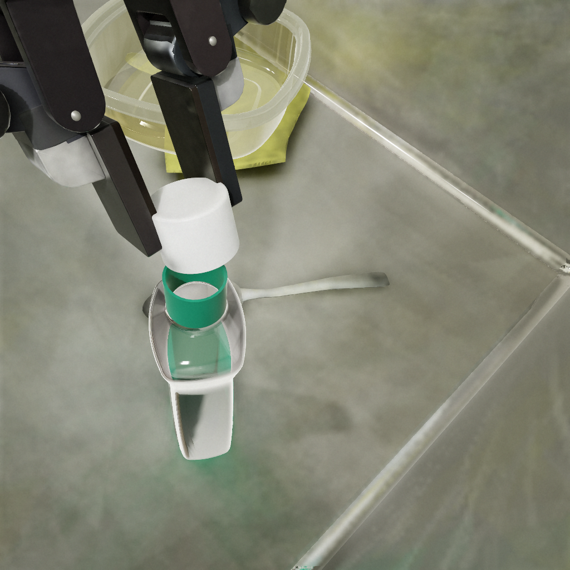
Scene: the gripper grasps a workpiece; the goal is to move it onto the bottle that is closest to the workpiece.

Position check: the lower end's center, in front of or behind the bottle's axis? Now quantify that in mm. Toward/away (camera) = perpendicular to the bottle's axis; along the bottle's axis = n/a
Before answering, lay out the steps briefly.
Lower end at (201, 249), bottle at (195, 275)
Gap along the axis ≈ 9.5 mm
Pushed straight on, it lands at (201, 268)
Its miss has a component of 6.5 px away from the viewer
Scale that way ≈ 2.52 px/mm
Offset = 6.5 / 2.52 = 2.6 mm
Final answer: 2.6 mm behind

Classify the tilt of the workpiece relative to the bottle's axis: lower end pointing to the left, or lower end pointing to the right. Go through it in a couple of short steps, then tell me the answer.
Lower end at (201, 249)
10 mm back along its center line: (193, 221)
If it were straight, that would be at (200, 226)
The difference has a component of 7.1 px to the left
At about 3.57 px/mm, that's 7.1 / 3.57 = 2.0 mm
Its rear end leans asin(2.0 / 10) = 12° that way, so its lower end points to the right
Final answer: right

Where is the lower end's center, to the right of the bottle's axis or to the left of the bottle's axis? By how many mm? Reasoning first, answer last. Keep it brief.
Lower end at (201, 249), bottle at (195, 275)
Gap along the axis ≈ 9.5 mm
Pushed straight on, it lands at (201, 268)
Its miss has a component of 7.0 px to the right
Scale that way ≈ 3.22 px/mm
Offset = 7.0 / 3.22 = 2.2 mm
Final answer: 2.2 mm right

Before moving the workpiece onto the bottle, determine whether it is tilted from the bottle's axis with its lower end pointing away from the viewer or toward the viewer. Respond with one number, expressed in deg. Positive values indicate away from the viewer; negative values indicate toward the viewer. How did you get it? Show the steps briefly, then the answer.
Lower end at (201, 249)
10 mm back along its center line: (193, 221)
If it were straight, that would be at (200, 226)
The difference has a component of 6.4 px away from the viewer
At about 2.58 px/mm, that's 6.4 / 2.58 = 2.5 mm
Its rear end leans asin(2.5 / 10) = 14° that way, so its lower end points toward the viewer
Final answer: -14
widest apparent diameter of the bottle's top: 66 px
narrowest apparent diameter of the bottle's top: 51 px
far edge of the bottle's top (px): (194, 250)
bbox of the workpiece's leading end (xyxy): [162, 227, 239, 274]
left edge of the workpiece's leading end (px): (162, 256)
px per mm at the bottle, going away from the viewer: 2.5
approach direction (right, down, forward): [-0.13, 0.58, 0.80]
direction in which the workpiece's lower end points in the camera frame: [0.11, 0.75, 0.65]
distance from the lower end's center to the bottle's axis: 3.4 mm
